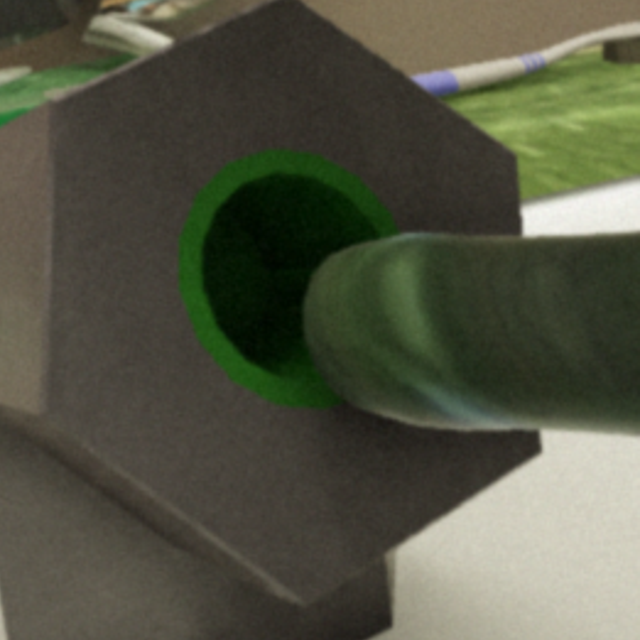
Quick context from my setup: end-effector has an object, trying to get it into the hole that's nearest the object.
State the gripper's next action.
Tilt the object's tail end 9° to the near side, pivoting on its leading end. Move the object 5.3 mm toward the top of the picture. Then guide it straight in.
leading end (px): (353, 328)
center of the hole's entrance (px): (297, 275)
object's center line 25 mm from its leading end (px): (588, 332)
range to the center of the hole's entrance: 12.8 cm
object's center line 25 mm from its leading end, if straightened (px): (546, 333)
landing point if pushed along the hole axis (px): (314, 326)
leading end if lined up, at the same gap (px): (334, 273)
